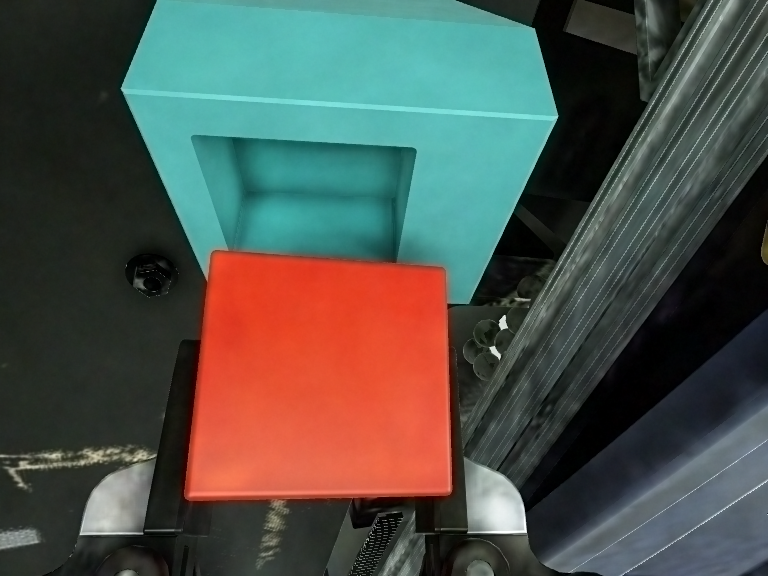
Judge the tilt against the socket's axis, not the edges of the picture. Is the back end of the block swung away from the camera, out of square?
Yes

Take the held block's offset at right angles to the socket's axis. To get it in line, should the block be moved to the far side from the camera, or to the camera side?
To the camera side, 3.8 mm.

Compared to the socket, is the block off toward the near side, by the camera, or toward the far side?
Toward the far side, 3.8 mm.

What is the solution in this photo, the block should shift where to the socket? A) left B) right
A

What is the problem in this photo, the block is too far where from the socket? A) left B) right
B

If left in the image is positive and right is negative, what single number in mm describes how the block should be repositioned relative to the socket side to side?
+4.8 mm

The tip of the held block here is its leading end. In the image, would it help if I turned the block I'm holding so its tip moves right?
Yes
